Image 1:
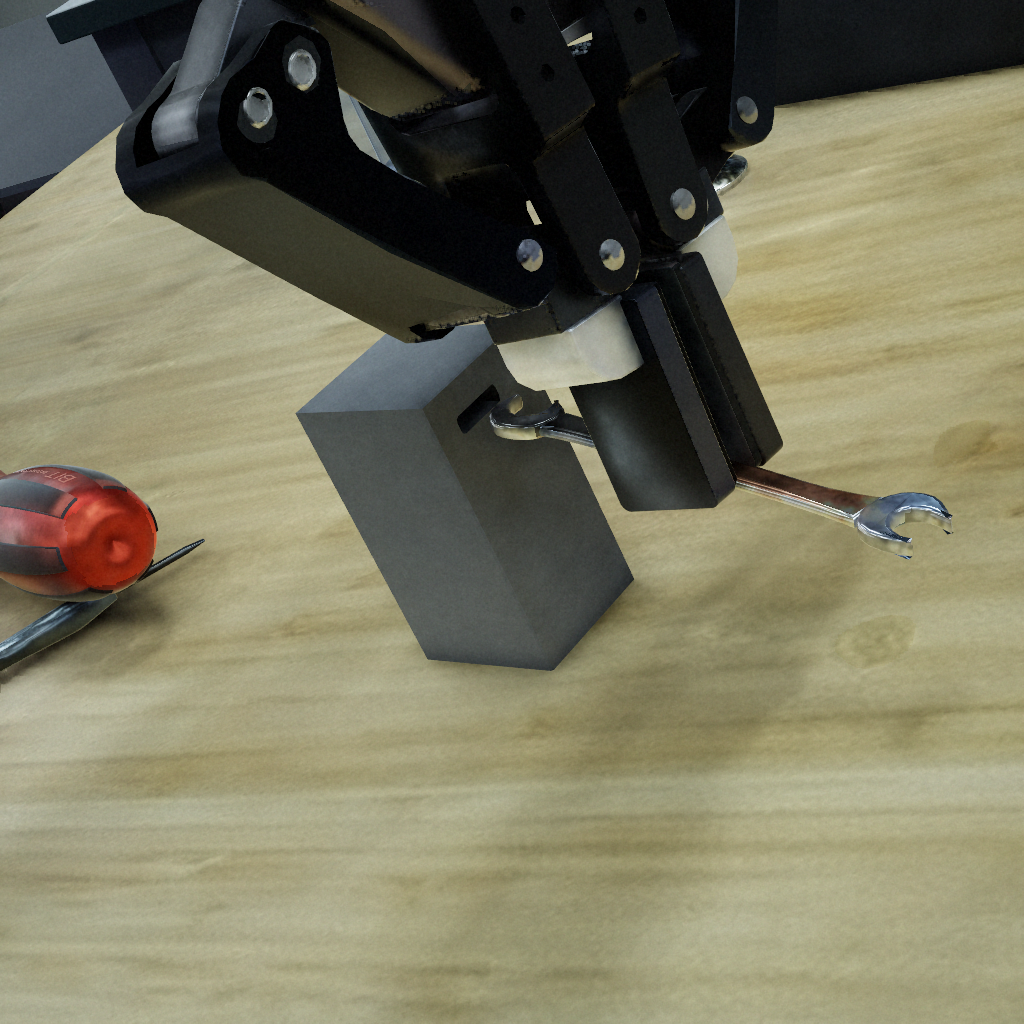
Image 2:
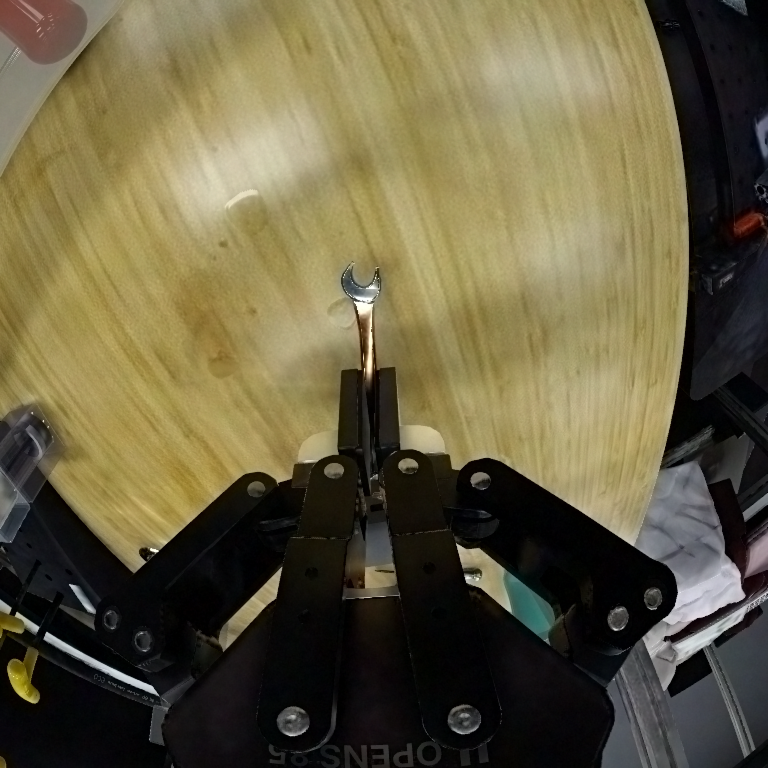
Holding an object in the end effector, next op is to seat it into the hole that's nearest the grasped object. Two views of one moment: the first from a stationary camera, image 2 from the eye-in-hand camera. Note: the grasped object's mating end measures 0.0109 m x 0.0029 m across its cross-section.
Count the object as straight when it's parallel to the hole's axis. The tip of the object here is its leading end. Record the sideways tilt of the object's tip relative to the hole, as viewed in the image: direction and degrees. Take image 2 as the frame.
Left, 4.8°

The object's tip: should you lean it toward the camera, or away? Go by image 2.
away

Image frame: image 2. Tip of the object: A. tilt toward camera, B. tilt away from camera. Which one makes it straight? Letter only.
B

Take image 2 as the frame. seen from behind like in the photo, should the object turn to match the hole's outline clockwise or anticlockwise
anticlockwise
